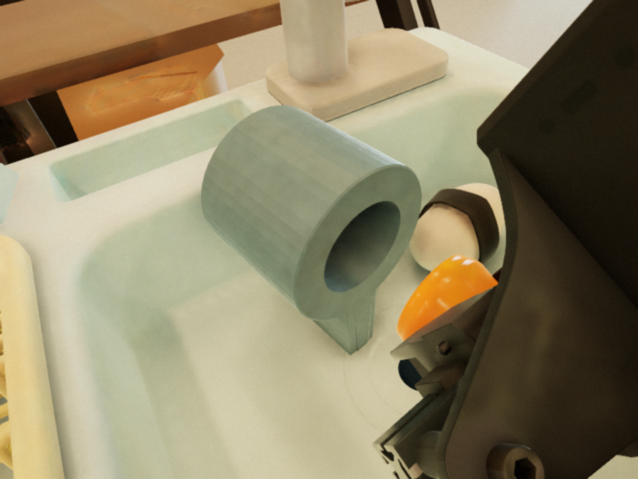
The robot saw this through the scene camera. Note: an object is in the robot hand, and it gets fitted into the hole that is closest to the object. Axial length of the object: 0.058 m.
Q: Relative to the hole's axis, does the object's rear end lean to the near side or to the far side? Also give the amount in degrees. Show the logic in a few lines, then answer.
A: If it were straight, the object would be seen about 72° from end-on
It's seen about 74° from end-on
Its rear end leans 74 - 72 = 2° to the far side, so its leading end points to the near side
=> 2 deg to the far side

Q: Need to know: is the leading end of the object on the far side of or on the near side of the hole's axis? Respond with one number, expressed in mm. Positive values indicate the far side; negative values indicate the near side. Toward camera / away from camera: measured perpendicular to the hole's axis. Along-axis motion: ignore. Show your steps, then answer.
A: Leading end at (427, 293), hole at (364, 248)
Gap along the axis ≈ 25.2 mm
Pushed straight in, it lands at (366, 249)
Its miss has a component of 2.2 px to the far side
Scale that way ≈ 1.44 px/mm
Offset = 2.2 / 1.44 = 1.5 mm
=> 1.5

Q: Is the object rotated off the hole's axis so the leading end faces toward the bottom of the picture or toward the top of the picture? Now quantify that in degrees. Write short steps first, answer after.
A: Leading end at (427, 293)
10 mm back along its center line: (455, 314)
If it were straight, that would be at (455, 313)
The difference has a component of 1.2 px toward the bottom of the picture
At about 3.52 px/mm, that's 1.2 / 3.52 = 0.3 mm
Its rear end leans asin(0.3 / 10) = 2° that way, so its leading end points toward the top of the picture
=> 2 deg up
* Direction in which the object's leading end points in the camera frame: [-0.67, -0.55, 0.51]
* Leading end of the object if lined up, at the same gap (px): (426, 292)
